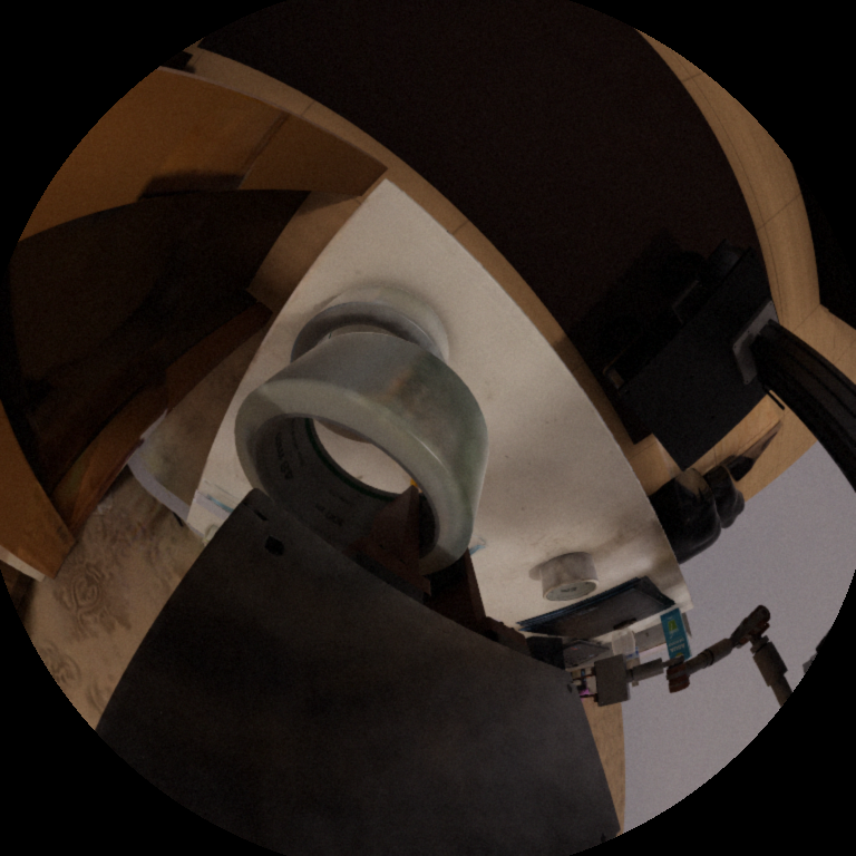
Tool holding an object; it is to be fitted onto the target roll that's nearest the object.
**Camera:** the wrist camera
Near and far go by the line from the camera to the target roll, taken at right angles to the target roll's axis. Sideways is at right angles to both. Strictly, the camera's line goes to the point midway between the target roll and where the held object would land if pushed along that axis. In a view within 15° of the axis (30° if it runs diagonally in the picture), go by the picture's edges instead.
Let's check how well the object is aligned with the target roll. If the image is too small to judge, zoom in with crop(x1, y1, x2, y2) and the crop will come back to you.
crop(190, 240, 570, 620)
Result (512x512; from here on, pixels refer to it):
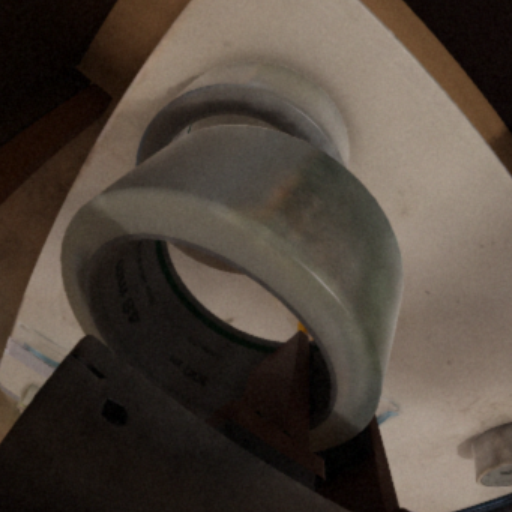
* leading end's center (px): (257, 264)
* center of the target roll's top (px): (235, 193)
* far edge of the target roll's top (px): (211, 269)
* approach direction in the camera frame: [0.07, -0.63, 0.78]
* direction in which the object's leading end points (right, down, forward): [0.27, -0.56, 0.78]
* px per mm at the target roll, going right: 2.1
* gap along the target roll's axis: 48.7 mm
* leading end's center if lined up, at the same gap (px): (206, 259)
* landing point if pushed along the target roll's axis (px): (277, 196)
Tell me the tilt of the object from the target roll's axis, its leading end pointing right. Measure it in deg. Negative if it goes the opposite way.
12
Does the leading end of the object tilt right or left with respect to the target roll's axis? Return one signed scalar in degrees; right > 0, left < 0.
12
